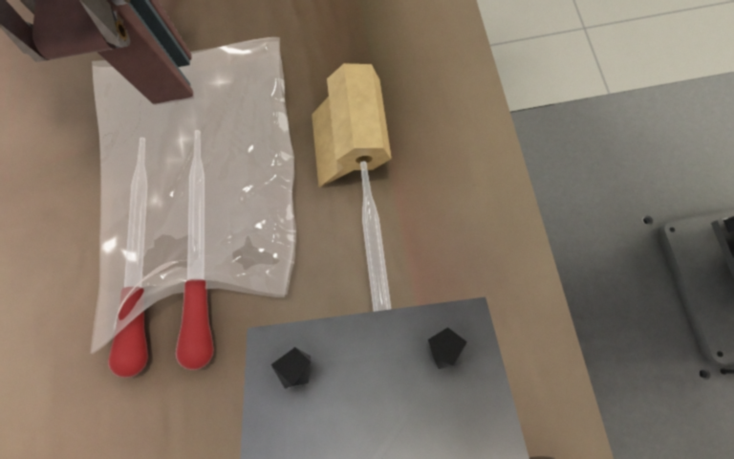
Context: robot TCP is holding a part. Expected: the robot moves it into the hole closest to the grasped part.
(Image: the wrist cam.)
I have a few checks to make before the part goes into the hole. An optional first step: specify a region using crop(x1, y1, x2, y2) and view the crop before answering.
crop(300, 130, 400, 230)
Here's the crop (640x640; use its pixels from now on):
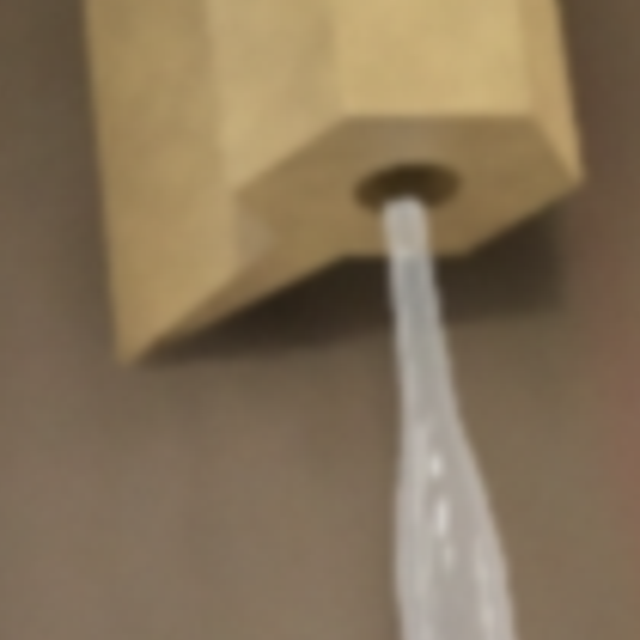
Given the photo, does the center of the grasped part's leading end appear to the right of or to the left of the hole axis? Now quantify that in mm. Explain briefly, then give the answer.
Leading end at (403, 208), hole at (407, 188)
Gap along the axis ≈ 1.4 mm
Pushed straight in, it lands at (400, 189)
Its miss has a component of 7.0 px left
Scale that way ≈ 14.58 px/mm
Offset = 7.0 / 14.58 = 0.5 mm
Final answer: Left, 0.5 mm
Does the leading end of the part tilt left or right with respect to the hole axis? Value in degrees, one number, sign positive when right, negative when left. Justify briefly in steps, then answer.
Leading end at (403, 208)
20 mm back along its center line: (438, 481)
If it were straight, that would be at (438, 481)
The difference has a component of 0.1 px left
At about 15.06 px/mm, that's 0.1 / 15.06 = 0.0 mm
Its back end leans asin(0.0 / 20) = 0° that way
Final answer: 0
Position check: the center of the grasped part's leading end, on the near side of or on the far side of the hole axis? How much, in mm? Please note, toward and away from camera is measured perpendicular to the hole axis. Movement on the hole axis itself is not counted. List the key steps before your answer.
Leading end at (403, 208), hole at (407, 188)
Gap along the axis ≈ 1.4 mm
Pushed straight in, it lands at (400, 189)
Its miss has a component of 0.6 px to the near side
Scale that way ≈ 6.39 px/mm
Offset = 0.6 / 6.39 = 0.1 mm
Final answer: Near side, 0.1 mm
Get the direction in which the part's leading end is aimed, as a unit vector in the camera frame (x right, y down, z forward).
[-0.12, -0.95, 0.28]
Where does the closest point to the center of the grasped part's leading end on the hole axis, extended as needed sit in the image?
(410, 207)
